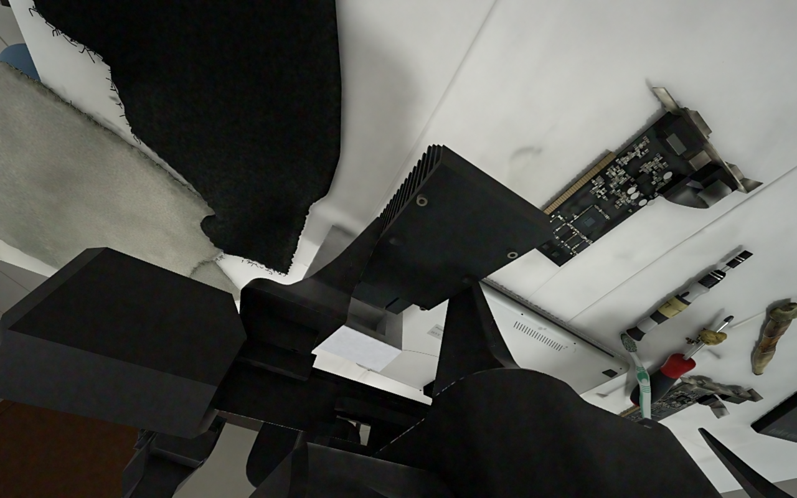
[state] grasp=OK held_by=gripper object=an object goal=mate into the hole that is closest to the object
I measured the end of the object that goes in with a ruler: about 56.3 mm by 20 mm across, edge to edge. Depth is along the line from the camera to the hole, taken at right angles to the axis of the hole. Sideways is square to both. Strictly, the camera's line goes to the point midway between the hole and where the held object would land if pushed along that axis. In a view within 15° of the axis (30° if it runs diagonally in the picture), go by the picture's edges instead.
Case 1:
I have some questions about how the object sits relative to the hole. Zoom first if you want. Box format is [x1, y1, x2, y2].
[280, 90, 580, 390]
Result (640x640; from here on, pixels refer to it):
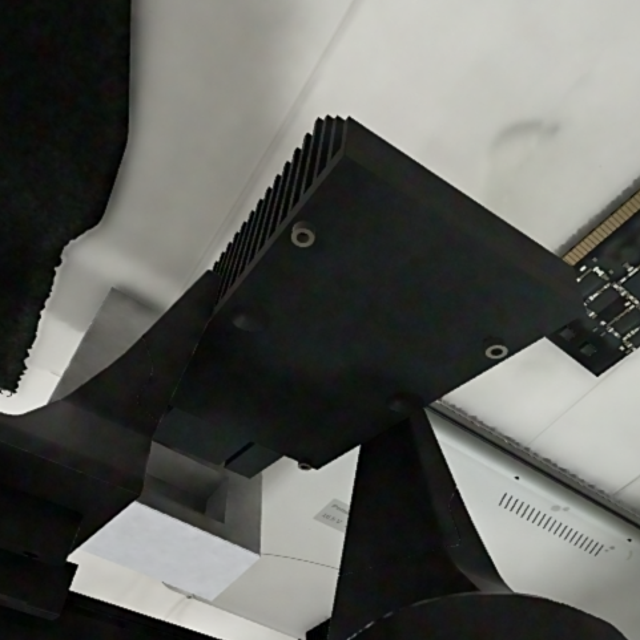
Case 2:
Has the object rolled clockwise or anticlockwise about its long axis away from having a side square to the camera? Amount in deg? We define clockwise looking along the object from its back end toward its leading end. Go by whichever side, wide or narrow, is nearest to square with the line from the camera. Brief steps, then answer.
Across its leading end, its midline runs from [124, 399] to [254, 456]
Square to the camera, that would run from [141, 376] to [242, 482]
So it's rolled about 26° anticlockwise
So: Anticlockwise, 26 degrees
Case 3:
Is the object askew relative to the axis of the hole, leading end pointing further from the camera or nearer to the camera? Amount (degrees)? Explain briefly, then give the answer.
If it were straight, the object would be seen about 50° from end-on
It's seen about 33° from end-on
Its back end leans 50 - 33 = 17° nearer to the camera, so its leading end points further from the camera
So: Further, 17 degrees
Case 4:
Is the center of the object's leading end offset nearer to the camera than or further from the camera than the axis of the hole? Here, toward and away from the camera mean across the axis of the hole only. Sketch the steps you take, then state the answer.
Leading end at [191, 428], hole at [158, 468]
Gap along the axis ≈ 10.9 mm
Pushed straight in, it lands at [178, 445]
Its miss has a component of 29.8 px further from the camera
Scale that way ≈ 1.87 px/mm
Offset = 29.8 / 1.87 = 15.9 mm
So: Further
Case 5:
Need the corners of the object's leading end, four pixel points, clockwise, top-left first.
[132, 378], [258, 434], [249, 478], [114, 422]
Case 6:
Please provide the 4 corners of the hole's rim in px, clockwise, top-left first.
[94, 413], [228, 477], [224, 524], [75, 458]
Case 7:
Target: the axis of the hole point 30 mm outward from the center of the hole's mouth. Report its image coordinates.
[199, 418]
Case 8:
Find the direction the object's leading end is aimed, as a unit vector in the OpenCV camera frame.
[-0.48, 0.51, 0.71]
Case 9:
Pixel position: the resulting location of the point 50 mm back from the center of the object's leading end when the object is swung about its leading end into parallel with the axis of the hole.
[263, 339]
